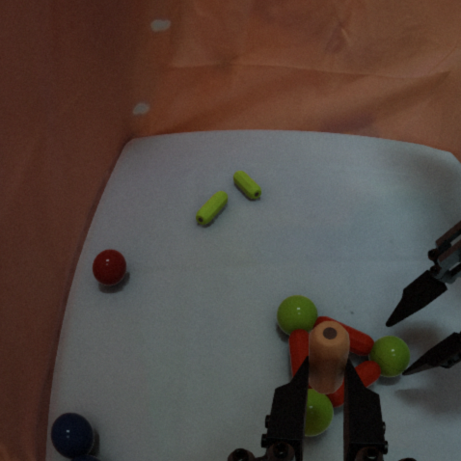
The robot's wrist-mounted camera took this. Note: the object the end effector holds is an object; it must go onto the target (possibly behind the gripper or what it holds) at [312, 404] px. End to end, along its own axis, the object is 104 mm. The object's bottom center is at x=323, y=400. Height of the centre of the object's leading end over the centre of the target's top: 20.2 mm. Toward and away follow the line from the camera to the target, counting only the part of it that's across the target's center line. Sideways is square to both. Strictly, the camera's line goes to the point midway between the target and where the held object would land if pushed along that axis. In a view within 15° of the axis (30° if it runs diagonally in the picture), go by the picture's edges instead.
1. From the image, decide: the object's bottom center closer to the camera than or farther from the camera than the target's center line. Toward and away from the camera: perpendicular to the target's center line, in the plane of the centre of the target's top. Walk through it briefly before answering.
Bottom at x=323, y=400, target at x=312, y=404
Gap along the axis ≈ 20.2 mm
Pushed straight on, it lands at x=318, y=411
Its miss has a component of 4.1 px closer to the camera
Scale that way ≈ 1.38 px/mm
Offset = 4.1 / 1.38 = 3.0 mm
=> closer
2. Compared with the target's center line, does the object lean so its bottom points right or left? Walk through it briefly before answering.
Bottom at x=323, y=400
50 mm back along its center line: x=326, y=363
If it were straight, that would be at x=341, y=364
The difference has a component of 13.7 px left
At about 2.06 px/mm, that's 13.7 / 2.06 = 6.7 mm
Its tail end leans asin(6.7 / 50) = 8° that way, so its bottom points right
=> right
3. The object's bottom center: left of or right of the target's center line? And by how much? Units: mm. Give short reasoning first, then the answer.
Bottom at x=323, y=400, target at x=312, y=404
Gap along the axis ≈ 20.2 mm
Pushed straight on, it lands at x=318, y=411
Its miss has a component of 7.6 px right
Scale that way ≈ 1.49 px/mm
Offset = 7.6 / 1.49 = 5.1 mm
=> 5.1 mm right
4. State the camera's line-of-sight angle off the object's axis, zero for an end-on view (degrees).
21
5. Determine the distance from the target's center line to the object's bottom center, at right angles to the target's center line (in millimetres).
5.9
